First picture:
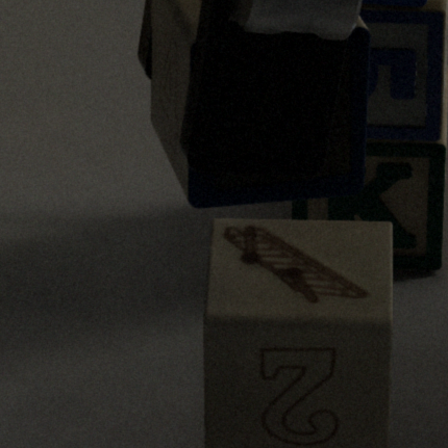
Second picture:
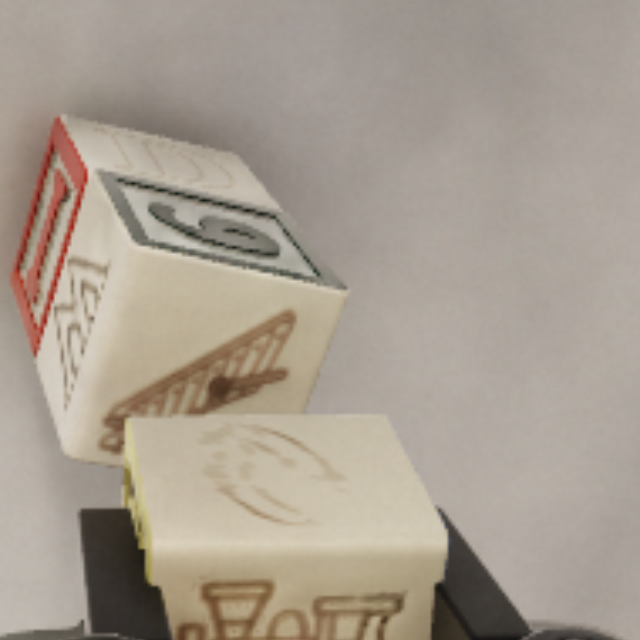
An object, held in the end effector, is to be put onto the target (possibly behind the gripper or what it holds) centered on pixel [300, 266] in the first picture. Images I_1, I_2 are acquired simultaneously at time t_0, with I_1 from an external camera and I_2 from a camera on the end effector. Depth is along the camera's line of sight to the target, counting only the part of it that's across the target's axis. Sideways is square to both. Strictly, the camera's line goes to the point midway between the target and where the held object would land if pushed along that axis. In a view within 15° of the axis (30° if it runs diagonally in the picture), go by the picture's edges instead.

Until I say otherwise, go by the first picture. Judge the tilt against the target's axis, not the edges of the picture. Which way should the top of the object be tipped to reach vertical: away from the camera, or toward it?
toward

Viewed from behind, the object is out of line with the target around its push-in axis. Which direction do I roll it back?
Clockwise

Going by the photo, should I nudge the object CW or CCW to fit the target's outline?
Nudge it 15° CW.

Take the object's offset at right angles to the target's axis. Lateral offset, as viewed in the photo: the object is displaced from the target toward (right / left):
Left

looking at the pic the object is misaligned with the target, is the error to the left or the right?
to the left

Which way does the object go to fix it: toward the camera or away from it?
Away from the camera, 1.7 mm.

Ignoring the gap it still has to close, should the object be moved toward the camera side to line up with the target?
No
